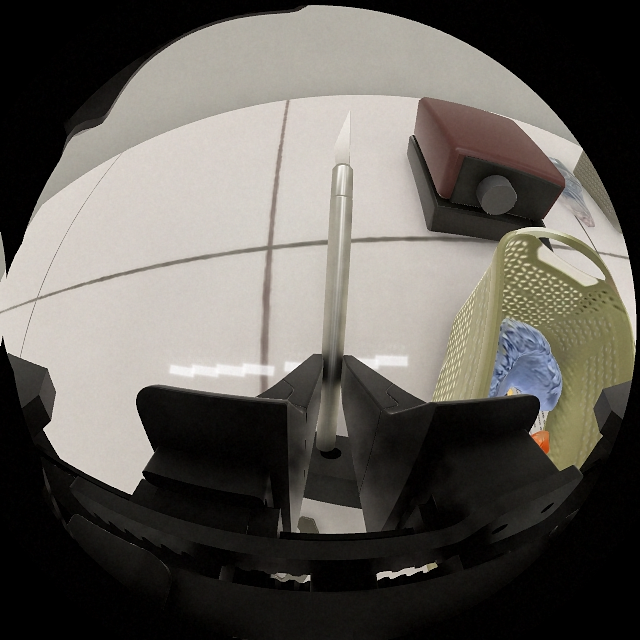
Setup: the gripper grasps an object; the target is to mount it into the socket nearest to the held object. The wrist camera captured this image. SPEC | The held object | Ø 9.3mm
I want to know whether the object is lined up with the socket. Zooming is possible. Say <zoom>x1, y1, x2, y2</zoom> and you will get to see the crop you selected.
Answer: <zoom>270, 360, 380, 470</zoom>
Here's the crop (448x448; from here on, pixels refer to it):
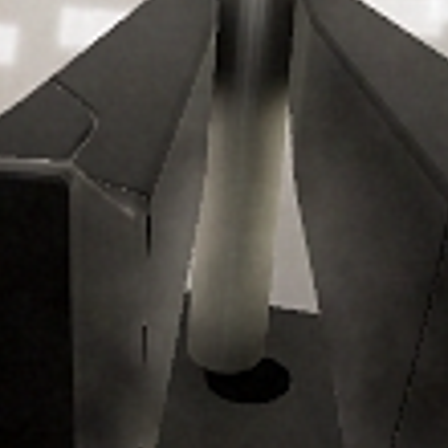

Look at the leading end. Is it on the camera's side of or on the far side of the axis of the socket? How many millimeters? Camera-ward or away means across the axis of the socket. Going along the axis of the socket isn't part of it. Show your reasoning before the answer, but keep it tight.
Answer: Leading end at (225, 354), socket at (248, 378)
Gap along the axis ≈ 1.4 mm
Pushed straight in, it lands at (224, 363)
Its miss has a component of 12.2 px away from the camera
Scale that way ≈ 4.78 px/mm
Offset = 12.2 / 4.78 = 2.6 mm
=> 2.6 mm to the far side

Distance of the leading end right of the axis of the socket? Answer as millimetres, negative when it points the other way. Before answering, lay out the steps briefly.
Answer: Leading end at (225, 354), socket at (248, 378)
Gap along the axis ≈ 1.4 mm
Pushed straight in, it lands at (224, 363)
Its miss has a component of 24.8 px left
Scale that way ≈ 8.27 px/mm
Offset = 24.8 / 8.27 = 3.0 mm
=> -3.0

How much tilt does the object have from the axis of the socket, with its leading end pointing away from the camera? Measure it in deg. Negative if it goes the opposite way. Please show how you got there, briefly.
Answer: If it were straight, the object would be seen about 54° from end-on
It's seen about 52° from end-on
Its back end leans 54 - 52 = 2° towards the camera, so its leading end points away from the camera
=> 2
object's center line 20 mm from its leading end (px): (236, 217)
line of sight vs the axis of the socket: 53°
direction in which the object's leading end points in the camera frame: [-0.05, 0.98, 0.16]
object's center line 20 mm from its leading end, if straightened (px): (237, 216)
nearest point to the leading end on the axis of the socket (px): (248, 369)
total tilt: 1°
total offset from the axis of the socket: 3.9 mm
